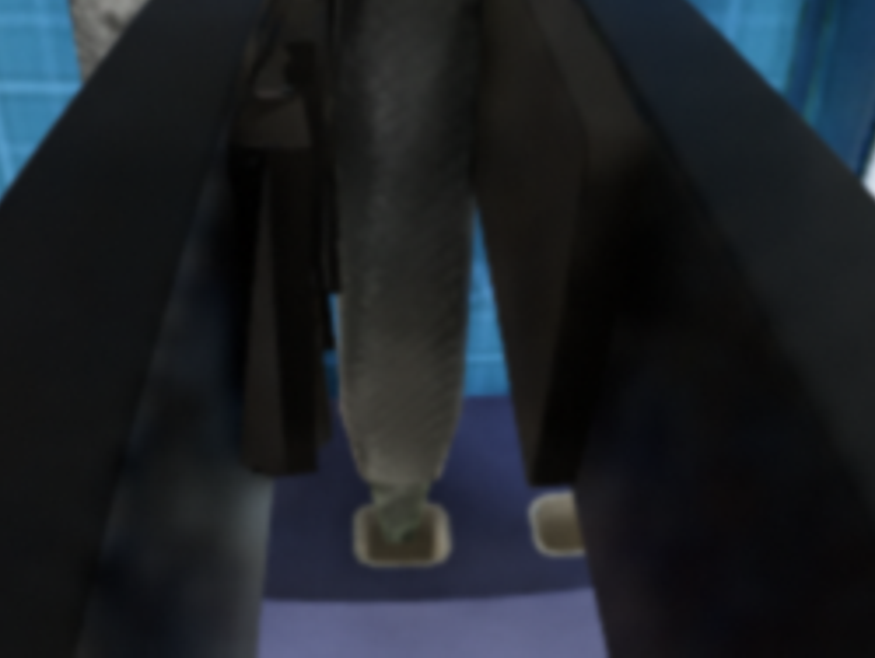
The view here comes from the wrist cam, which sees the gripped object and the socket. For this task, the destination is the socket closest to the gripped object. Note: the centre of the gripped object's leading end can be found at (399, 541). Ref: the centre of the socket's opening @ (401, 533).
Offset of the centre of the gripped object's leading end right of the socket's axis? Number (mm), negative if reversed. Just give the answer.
-0.3

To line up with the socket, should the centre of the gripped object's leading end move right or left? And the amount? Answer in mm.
0.3 mm right

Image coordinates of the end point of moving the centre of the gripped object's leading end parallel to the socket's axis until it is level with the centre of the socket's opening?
(399, 559)

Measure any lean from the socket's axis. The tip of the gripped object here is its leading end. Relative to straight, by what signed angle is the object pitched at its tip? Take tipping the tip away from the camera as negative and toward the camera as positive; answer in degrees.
+7°

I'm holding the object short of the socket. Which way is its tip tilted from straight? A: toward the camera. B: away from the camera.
A

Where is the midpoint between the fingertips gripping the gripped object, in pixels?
(404, 23)

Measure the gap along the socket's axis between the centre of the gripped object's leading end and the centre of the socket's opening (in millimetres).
5.4

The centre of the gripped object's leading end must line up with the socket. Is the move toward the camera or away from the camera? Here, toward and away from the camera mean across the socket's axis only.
Away

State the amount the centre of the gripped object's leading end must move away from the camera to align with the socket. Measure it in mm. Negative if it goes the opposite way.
4.5

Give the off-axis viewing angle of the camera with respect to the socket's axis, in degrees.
30
